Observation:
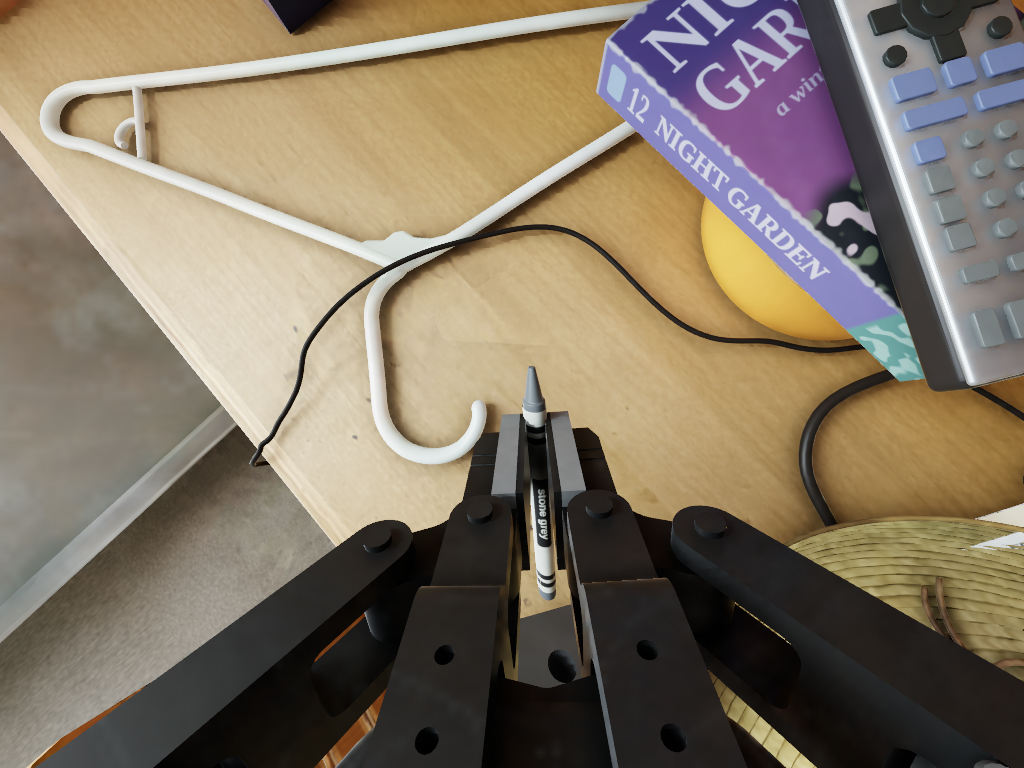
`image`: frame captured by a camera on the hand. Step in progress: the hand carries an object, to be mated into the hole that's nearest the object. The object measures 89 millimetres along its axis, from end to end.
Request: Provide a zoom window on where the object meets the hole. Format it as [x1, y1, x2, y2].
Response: [450, 480, 700, 730]
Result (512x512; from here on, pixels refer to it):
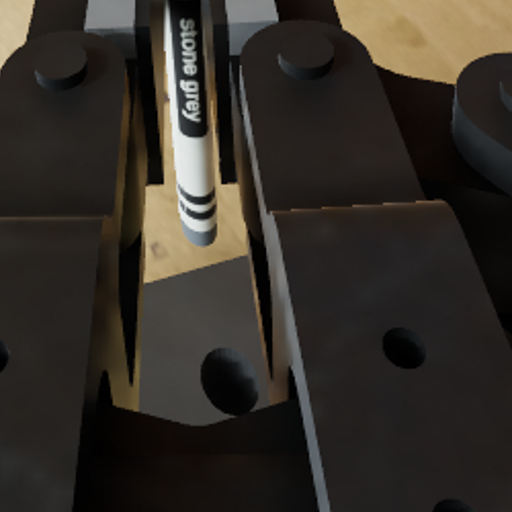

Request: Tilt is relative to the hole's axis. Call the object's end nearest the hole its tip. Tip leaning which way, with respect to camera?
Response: Away from the camera.

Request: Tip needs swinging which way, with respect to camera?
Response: Toward the camera.

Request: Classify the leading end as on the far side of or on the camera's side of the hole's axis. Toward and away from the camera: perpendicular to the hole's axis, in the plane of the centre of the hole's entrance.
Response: Far side

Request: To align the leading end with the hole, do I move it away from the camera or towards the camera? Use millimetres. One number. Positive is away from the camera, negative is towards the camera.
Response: -9

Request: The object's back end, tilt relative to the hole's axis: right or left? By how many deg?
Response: Right, 0.1°

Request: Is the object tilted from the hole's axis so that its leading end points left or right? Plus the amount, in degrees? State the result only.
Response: Left, 0.1°
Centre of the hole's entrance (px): [229, 380]
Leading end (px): [199, 229]
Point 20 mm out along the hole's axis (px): [224, 296]
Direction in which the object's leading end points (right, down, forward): [0.09, 0.88, 0.47]
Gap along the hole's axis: 25 mm
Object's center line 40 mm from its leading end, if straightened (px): [185, 37]
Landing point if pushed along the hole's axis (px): [206, 331]
